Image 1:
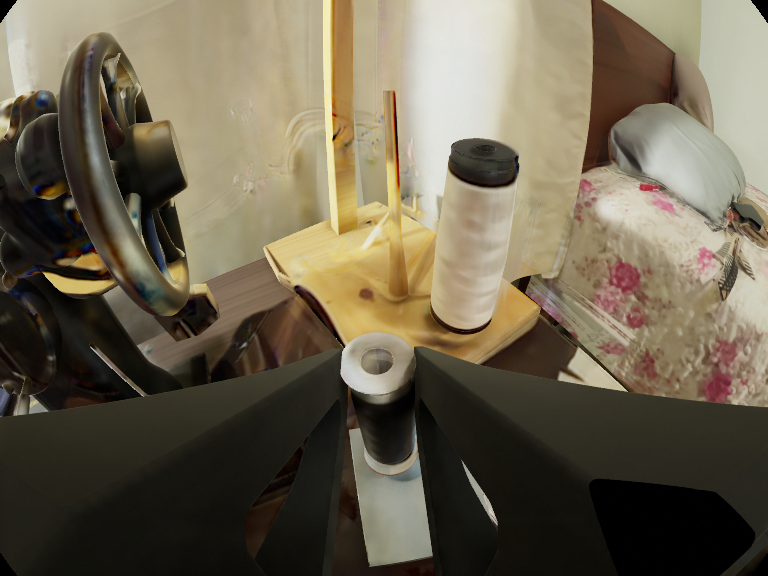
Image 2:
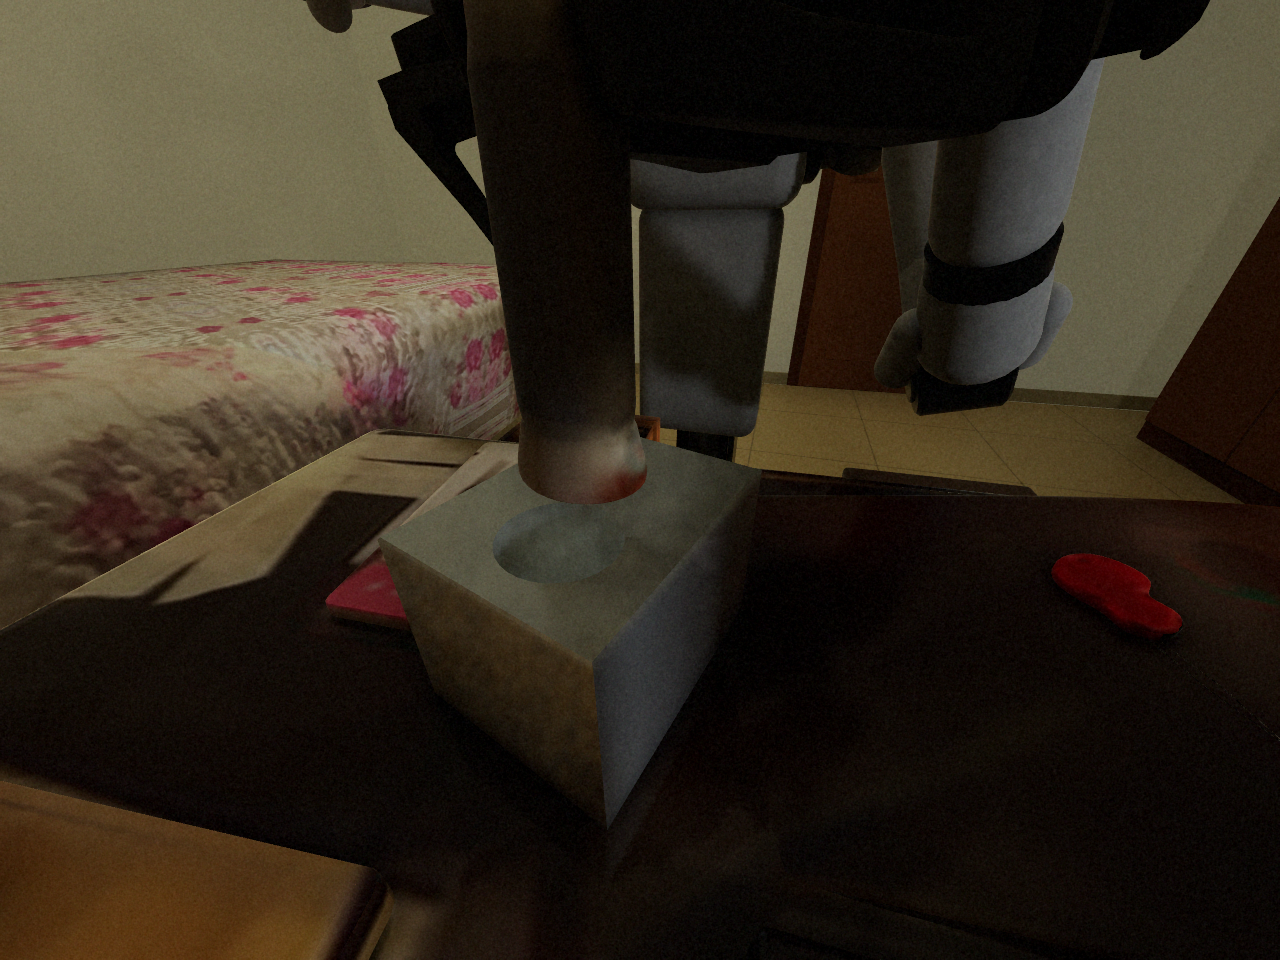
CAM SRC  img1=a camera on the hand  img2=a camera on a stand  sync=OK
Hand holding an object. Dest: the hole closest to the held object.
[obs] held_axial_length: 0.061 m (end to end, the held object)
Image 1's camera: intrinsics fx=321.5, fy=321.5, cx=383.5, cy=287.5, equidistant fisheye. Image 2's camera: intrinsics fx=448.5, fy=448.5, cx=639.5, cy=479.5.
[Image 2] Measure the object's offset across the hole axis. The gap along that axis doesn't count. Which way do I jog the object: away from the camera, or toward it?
away
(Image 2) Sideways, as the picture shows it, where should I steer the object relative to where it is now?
Further left
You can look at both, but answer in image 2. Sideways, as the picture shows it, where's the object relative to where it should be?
Too far right
